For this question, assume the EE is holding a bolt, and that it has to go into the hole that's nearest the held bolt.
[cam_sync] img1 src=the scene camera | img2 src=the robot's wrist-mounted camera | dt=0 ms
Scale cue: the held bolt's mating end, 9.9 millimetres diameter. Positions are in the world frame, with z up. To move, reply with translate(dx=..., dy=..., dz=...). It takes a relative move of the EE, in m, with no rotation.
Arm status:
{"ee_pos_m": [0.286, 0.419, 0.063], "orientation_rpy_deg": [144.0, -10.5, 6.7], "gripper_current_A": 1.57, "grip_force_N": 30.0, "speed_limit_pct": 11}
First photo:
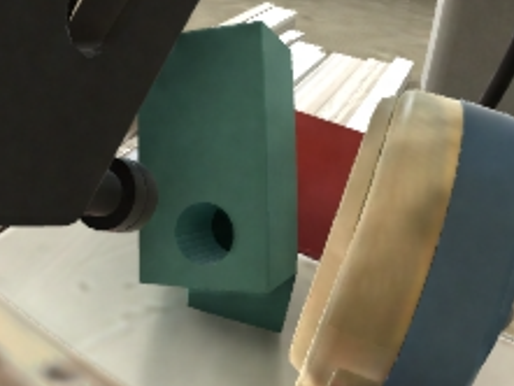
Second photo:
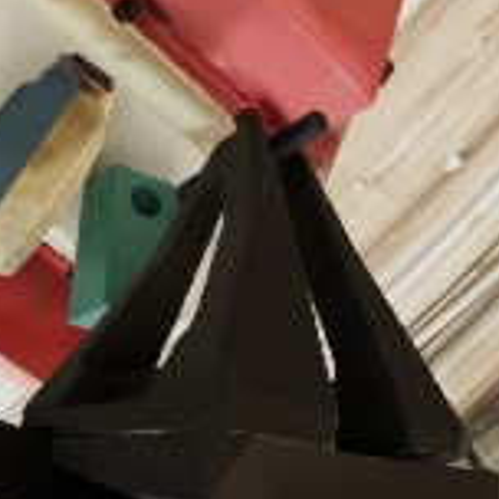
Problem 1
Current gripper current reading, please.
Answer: 1.57 A

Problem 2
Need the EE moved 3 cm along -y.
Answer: translate(dx=0.000, dy=-0.030, dz=0.000)
